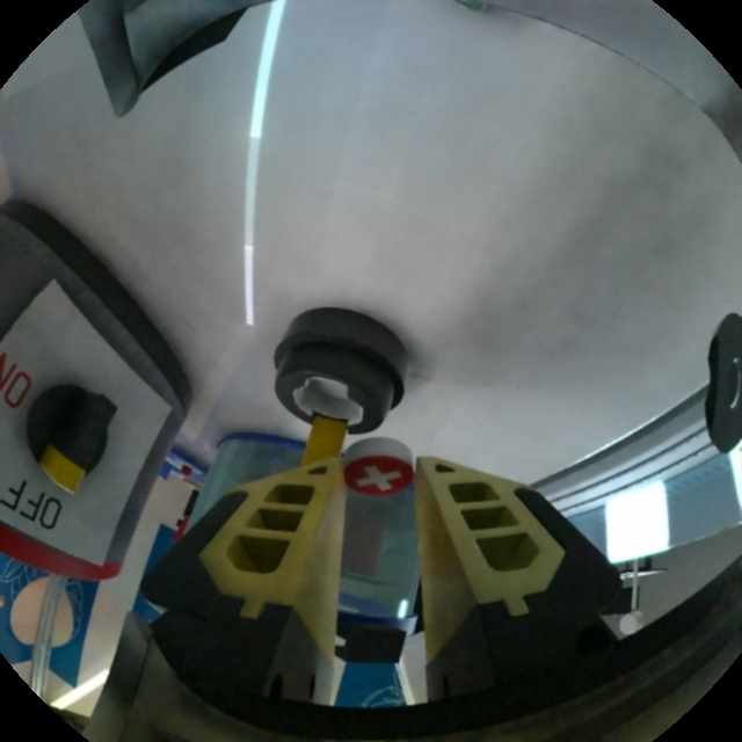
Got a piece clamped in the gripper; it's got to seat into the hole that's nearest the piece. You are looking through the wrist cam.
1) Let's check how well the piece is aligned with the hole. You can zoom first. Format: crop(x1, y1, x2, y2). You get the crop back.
crop(230, 200, 570, 540)
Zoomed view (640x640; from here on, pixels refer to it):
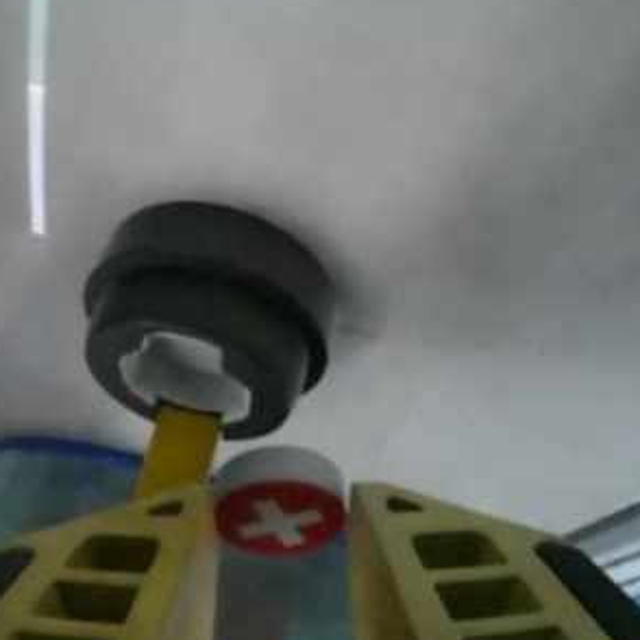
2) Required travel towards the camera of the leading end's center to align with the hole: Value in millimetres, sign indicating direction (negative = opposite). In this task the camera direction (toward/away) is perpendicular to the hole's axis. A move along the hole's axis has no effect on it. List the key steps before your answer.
Leading end at (279, 484), hole at (182, 385)
Gap along the axis ≈ 15.7 mm
Pushed straight in, it lands at (297, 406)
Its miss has a component of 11.4 px towards the camera
Scale that way ≈ 2.57 px/mm
Offset = 11.4 / 2.57 = 4.4 mm
So: -4.4
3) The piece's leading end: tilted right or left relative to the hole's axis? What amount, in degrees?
left, 9°
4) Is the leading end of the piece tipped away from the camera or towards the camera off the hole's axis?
away
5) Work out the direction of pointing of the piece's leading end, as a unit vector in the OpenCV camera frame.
[0.00, -0.62, 0.78]
